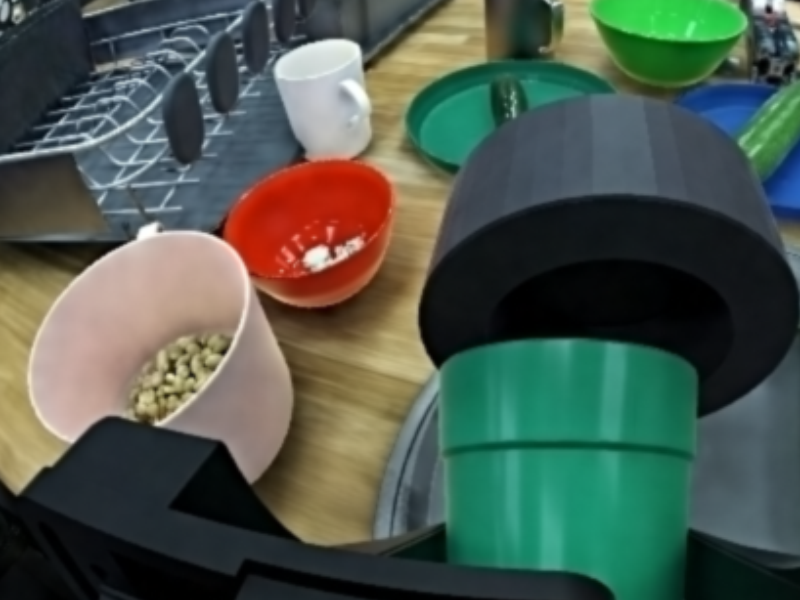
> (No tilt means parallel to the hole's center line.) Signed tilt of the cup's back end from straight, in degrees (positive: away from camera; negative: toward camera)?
+16°

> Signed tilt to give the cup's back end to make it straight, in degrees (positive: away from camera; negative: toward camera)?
-16°

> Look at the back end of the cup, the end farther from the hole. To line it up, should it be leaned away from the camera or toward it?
Toward it

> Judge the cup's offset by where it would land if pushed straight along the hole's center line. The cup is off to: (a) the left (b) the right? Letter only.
a

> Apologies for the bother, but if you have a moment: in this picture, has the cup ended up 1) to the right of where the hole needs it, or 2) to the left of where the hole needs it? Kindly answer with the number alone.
2
